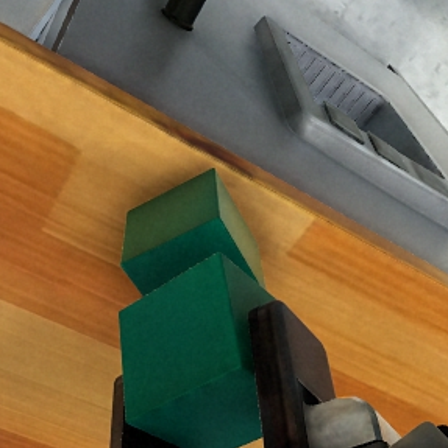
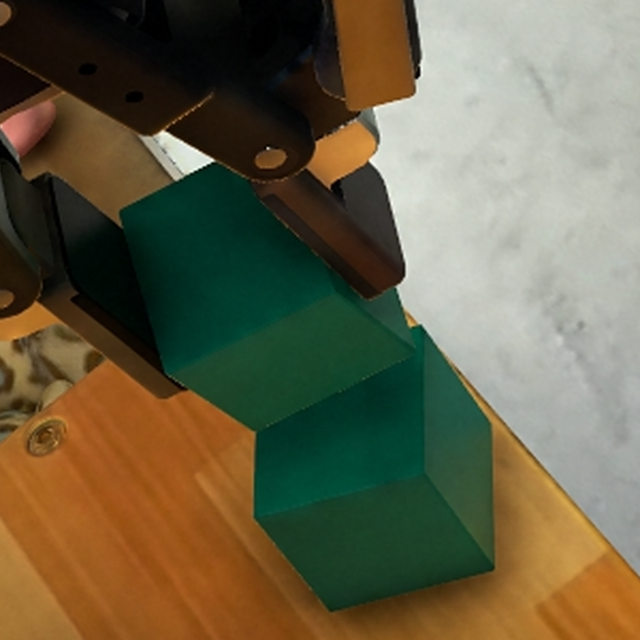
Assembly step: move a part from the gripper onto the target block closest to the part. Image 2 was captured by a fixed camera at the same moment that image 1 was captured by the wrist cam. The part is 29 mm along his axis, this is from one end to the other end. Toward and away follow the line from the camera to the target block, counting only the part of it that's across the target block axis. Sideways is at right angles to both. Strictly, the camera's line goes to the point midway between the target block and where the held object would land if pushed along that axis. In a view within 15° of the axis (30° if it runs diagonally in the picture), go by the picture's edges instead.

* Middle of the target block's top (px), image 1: (195, 283)
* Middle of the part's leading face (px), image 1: (204, 309)
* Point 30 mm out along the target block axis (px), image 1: (198, 359)
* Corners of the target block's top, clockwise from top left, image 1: (118, 265), (219, 216), (269, 301), (175, 341)
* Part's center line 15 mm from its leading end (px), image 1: (213, 363)
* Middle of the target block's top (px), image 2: (337, 419)
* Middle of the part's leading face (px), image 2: (310, 313)
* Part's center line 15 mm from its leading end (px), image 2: (266, 281)
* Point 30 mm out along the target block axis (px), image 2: (254, 309)
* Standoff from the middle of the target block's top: 20 mm
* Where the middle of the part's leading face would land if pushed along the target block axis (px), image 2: (364, 386)
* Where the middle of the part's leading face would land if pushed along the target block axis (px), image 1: (202, 262)
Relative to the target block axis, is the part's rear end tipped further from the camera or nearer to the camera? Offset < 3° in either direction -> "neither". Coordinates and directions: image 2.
Nearer
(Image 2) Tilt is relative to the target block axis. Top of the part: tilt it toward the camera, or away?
Away
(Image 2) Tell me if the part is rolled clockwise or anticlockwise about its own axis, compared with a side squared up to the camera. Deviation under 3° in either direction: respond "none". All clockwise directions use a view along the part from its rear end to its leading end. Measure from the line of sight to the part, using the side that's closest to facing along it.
Clockwise
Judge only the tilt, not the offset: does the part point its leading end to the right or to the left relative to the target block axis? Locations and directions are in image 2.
Right
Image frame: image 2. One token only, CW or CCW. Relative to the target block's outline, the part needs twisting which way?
CW
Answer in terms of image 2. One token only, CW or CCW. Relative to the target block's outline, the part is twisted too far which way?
CCW
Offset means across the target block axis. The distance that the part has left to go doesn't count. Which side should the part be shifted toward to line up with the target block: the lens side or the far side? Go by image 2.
the lens side
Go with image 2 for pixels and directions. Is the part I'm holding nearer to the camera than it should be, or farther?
It's farther than it should be.
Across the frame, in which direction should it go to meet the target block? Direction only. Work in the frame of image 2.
left
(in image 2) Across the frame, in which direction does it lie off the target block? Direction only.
right
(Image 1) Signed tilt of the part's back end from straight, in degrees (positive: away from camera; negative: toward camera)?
+15°
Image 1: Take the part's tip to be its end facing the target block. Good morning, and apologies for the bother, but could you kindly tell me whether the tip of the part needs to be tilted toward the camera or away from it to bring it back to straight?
Away
